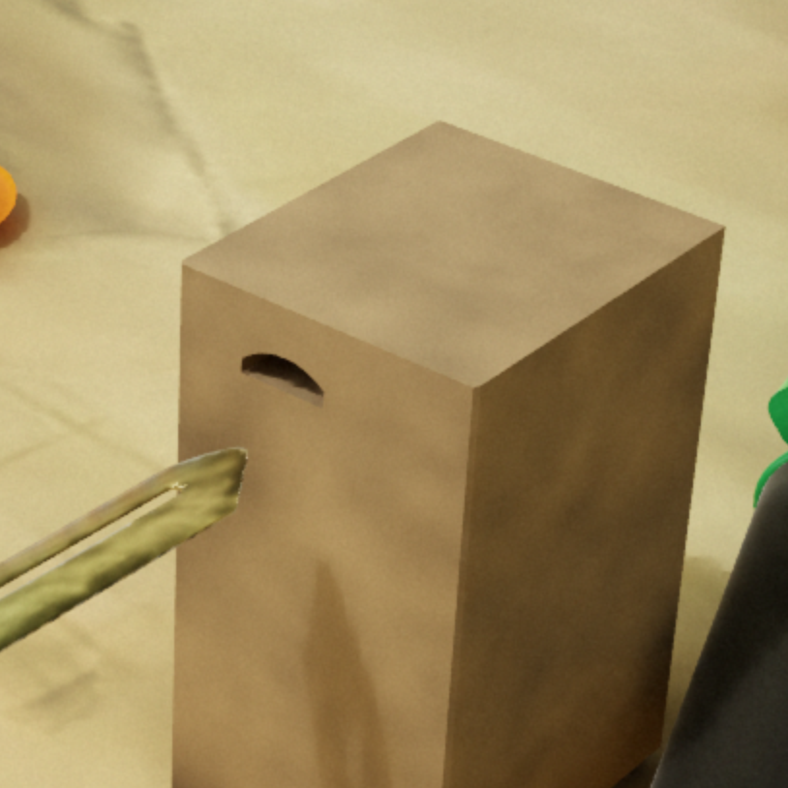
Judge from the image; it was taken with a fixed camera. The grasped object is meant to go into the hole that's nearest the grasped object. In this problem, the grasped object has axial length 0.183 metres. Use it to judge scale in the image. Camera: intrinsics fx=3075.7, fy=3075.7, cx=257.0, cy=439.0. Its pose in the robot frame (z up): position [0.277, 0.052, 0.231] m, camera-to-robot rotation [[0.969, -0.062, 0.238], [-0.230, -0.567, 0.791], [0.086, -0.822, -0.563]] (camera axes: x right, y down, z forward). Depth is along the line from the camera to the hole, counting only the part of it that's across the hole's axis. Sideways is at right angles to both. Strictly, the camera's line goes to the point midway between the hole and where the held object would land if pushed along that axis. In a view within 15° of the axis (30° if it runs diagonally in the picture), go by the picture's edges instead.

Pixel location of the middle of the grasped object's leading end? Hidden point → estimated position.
(244, 451)

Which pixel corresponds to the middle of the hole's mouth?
(282, 374)

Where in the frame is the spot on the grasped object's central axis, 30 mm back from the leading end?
(25, 589)

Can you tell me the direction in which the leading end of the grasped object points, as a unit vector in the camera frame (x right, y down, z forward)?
[0.68, -0.43, 0.60]

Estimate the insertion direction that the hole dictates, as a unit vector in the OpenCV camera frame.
[0.63, -0.39, 0.67]

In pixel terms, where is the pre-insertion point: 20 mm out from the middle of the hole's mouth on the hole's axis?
(152, 452)

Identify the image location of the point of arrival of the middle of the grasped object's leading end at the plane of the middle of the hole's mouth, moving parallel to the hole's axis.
(297, 418)

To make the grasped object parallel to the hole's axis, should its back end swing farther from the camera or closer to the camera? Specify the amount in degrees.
closer, 5 degrees

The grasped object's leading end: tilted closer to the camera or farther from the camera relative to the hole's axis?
closer

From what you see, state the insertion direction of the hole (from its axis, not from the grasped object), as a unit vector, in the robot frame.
[0.80, 0.61, 0.00]

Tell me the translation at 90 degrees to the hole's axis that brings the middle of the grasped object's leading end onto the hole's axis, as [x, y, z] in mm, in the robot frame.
[-1.5, 1.9, 4.2]

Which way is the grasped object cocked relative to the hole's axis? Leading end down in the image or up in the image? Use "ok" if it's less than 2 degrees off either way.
ok

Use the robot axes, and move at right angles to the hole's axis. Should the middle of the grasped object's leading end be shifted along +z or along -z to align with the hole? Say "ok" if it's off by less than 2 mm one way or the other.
+z

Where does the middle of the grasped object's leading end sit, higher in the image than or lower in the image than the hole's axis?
lower

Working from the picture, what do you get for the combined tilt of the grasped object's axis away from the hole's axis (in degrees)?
5 degrees

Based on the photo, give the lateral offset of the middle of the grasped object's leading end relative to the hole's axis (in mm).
4.8 mm
